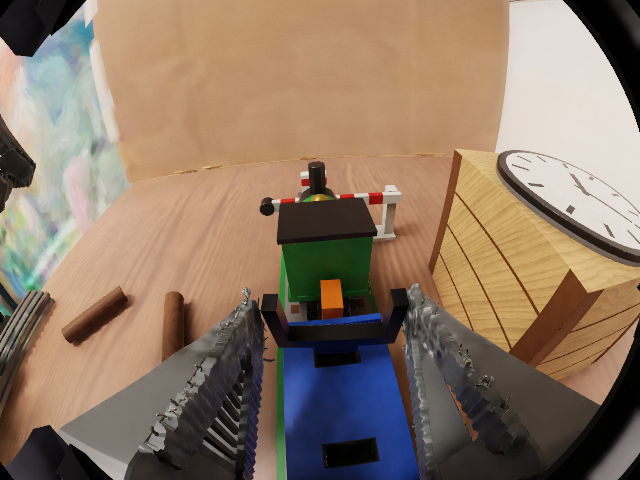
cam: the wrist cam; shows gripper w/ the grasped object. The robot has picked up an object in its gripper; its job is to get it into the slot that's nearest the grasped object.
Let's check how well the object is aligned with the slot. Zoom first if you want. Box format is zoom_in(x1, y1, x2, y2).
zoom_in(260, 250, 400, 390)
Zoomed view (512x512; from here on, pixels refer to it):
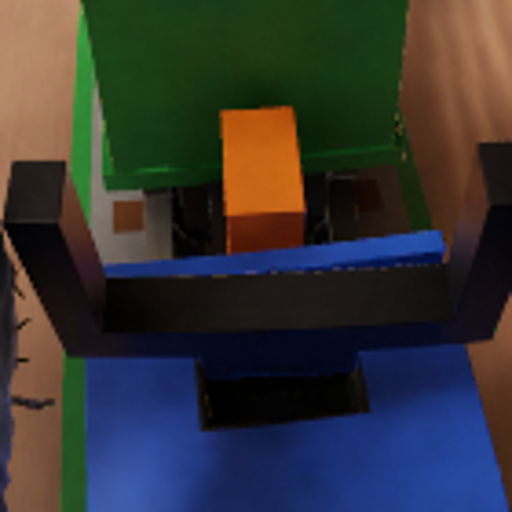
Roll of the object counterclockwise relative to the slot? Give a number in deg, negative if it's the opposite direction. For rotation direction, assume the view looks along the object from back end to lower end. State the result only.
-5.3
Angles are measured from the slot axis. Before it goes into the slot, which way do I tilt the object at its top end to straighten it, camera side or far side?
Far side
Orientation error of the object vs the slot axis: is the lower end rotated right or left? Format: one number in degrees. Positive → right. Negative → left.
0.9
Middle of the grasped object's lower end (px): (279, 354)
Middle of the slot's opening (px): (280, 386)
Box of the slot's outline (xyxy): [202, 349, 361, 424]
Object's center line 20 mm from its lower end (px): (277, 289)
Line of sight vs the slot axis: 27.6°
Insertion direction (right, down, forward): [0.05, 0.79, 0.61]
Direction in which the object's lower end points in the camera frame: [0.07, 0.72, 0.70]
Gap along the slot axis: 9.7 mm
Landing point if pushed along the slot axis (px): (279, 387)
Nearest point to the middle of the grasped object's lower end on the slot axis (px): (281, 354)
